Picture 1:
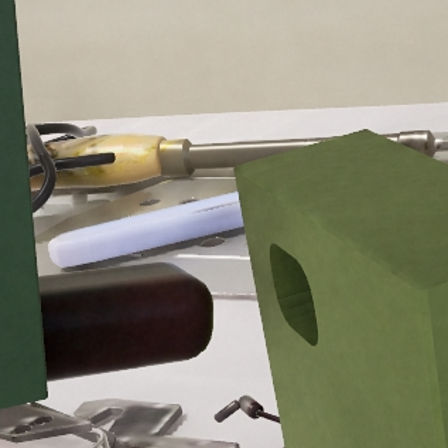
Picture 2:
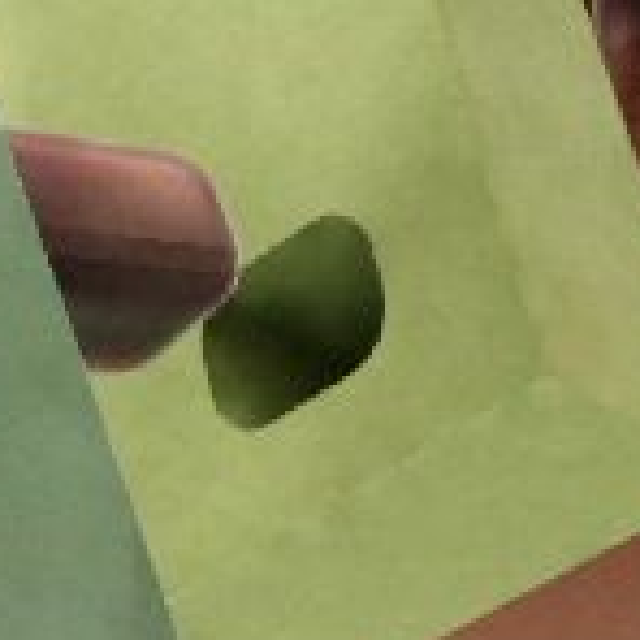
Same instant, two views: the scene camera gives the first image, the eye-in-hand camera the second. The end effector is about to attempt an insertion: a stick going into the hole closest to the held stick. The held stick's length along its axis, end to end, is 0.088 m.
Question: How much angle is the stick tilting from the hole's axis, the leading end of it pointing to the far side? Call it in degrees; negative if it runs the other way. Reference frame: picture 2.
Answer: 5

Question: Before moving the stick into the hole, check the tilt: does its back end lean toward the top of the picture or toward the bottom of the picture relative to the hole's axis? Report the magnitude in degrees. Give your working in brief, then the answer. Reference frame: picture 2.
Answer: Leading end at (180, 268)
10 mm back along its center line: (51, 254)
If it were straight, that would be at (58, 209)
The difference has a component of 43.2 px toward the bottom of the picture
At about 18.11 px/mm, that's 43.2 / 18.11 = 2.4 mm
Its back end leans asin(2.4 / 10) = 14° that way, so its leading end points toward the top of the picture
=> down, 14°

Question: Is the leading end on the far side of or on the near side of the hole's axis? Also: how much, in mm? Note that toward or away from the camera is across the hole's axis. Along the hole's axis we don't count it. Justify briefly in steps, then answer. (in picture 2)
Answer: Picture 2: leading end at (180, 268), hole at (290, 322)
Picture 1: leading end at (200, 306), hole at (293, 294)
Let g be the gap along the axis, d the offset away from picture 2's camera, and s the offset downward in picture 2
s ≈ 0.0 mm
In picture 2 it looks 7.0 mm out along the axis: 0.72 g + 0.69 d = 7.0
In picture 1 it looks 11.4 mm out along the axis: 0.96 g - 0.09 d - 0.28 s = 11.4
Solving: g = 11.7 mm, d = -2.0 mm
=> near side, 2.0 mm
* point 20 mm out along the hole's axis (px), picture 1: (142, 341)
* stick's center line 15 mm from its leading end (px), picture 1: (85, 322)
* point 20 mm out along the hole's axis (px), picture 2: (58, 210)
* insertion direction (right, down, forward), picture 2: [0.72, 0.33, 0.61]
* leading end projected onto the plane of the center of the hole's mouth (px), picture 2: (311, 332)
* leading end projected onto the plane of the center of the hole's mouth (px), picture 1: (287, 279)
